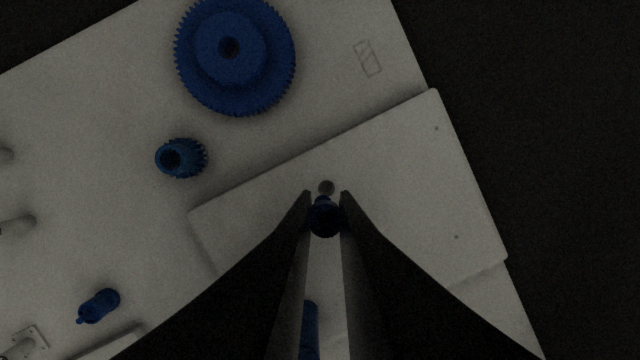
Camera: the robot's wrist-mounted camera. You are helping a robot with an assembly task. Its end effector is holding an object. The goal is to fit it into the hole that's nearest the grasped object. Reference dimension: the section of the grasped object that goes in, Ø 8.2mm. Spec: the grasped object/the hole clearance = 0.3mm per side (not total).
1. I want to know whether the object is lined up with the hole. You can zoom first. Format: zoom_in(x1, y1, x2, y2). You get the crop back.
zoom_in(270, 160, 370, 260)
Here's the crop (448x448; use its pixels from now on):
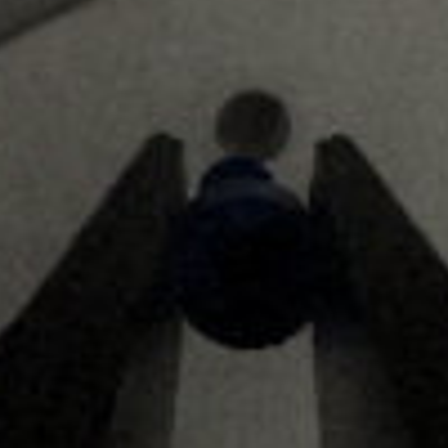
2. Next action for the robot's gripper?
Shift the object 2.7 mm right and 3.2 mm toward the top of the picture. Then slide it straight in.
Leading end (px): (237, 193)
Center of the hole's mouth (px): (252, 128)
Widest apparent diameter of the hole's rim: 75 px
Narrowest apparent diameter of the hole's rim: 72 px
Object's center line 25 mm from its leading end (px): (245, 259)
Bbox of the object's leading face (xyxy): [197, 155, 276, 231]
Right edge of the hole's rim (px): (290, 127)
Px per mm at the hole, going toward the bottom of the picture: 8.2
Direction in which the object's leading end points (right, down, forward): [-0.02, -0.13, 0.99]
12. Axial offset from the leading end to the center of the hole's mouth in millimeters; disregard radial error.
Can't tell exactly from nearly end-on: roughly 21 to 37 mm. A look from the side would settle it.
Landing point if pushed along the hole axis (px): (230, 154)
